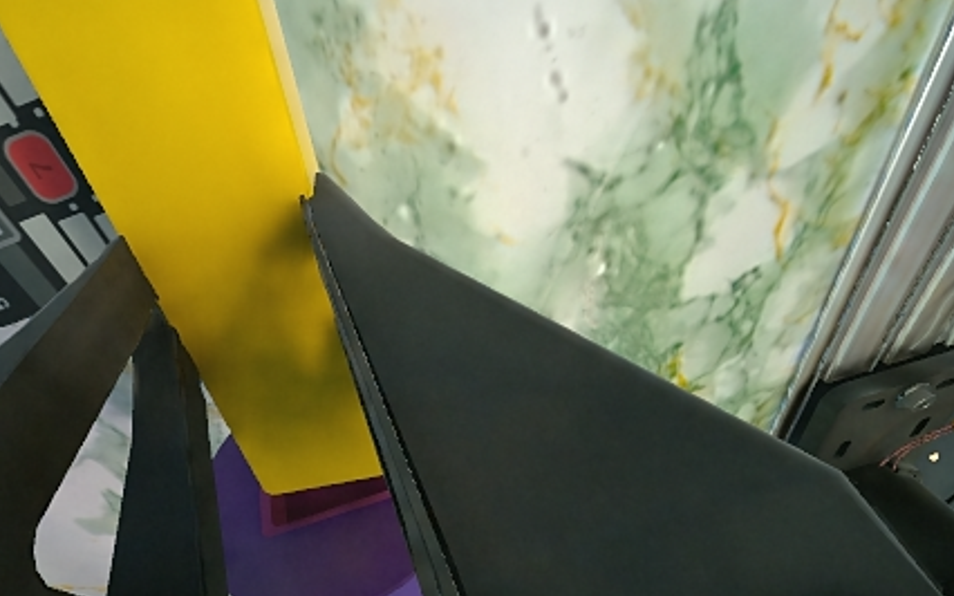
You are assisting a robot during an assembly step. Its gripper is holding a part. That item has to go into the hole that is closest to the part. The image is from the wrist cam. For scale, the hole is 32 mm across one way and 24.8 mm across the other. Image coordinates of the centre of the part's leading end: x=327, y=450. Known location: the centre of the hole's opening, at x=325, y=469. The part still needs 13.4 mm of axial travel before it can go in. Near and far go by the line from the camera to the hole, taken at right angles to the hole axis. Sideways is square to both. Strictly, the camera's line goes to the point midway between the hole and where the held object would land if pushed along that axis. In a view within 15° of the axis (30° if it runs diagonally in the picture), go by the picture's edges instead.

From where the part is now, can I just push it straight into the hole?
No. Tilt the part's tail end 5 deg left, pivoting on its leading end. Roll it 7 deg counterclockwise, as seen from its tail end. Move the part 2.7 mm left and 6.4 mm farther from the camera. Then guide it straight in.
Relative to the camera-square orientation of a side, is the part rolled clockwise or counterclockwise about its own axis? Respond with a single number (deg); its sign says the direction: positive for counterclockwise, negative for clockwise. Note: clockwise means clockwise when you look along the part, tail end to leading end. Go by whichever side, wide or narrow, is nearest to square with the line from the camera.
-15
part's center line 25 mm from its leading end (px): x=296, y=374
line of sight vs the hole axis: 40 deg
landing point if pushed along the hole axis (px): x=343, y=480
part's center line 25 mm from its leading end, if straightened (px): x=288, y=379
